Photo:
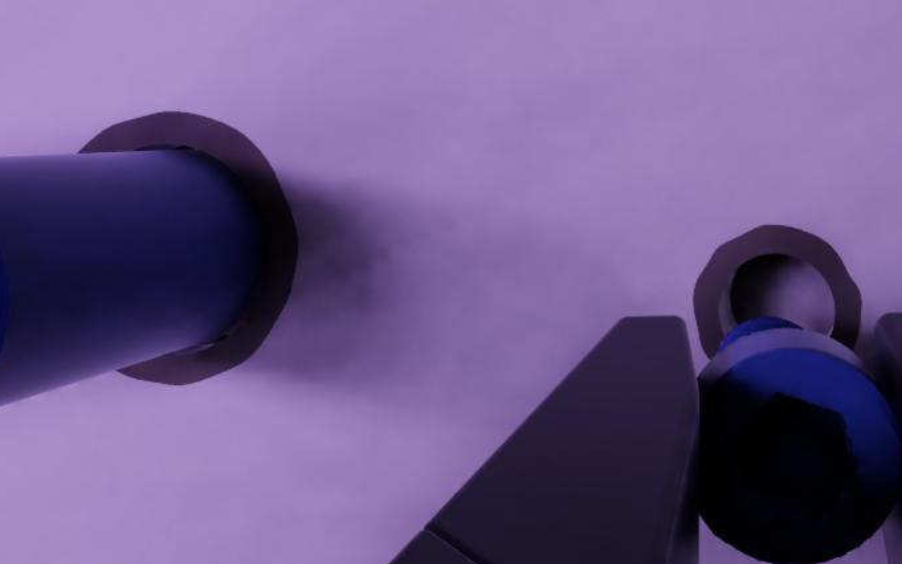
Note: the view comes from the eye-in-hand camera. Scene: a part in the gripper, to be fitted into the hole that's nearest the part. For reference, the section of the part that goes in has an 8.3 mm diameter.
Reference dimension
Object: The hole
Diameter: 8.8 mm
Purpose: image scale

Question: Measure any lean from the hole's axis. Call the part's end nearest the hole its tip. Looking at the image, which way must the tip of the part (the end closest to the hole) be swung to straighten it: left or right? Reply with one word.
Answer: right
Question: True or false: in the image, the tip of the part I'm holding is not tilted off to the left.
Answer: False
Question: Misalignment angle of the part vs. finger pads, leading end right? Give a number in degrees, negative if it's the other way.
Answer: 3
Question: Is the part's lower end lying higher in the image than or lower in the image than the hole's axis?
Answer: Lower
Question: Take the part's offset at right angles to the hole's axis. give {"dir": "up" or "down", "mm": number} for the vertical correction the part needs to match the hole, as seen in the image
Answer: {"dir": "up", "mm": 3.9}
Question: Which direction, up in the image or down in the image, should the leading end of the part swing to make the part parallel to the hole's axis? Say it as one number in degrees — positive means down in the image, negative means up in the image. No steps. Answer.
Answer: 1
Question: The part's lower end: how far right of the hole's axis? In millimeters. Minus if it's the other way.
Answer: -0.4
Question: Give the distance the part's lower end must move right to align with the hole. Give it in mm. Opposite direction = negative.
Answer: 0.4
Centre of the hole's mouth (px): [776, 311]
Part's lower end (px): [767, 370]
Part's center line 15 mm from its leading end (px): [779, 406]
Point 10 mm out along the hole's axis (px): [766, 326]
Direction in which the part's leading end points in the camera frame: [0.05, -0.01, 1.00]
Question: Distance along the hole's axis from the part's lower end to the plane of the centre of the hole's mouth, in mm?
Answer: Unclear when looking along the axis: about 0 to 11 mm. A look from the side would help.
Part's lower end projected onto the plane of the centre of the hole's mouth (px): [771, 362]
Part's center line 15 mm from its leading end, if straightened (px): [750, 403]
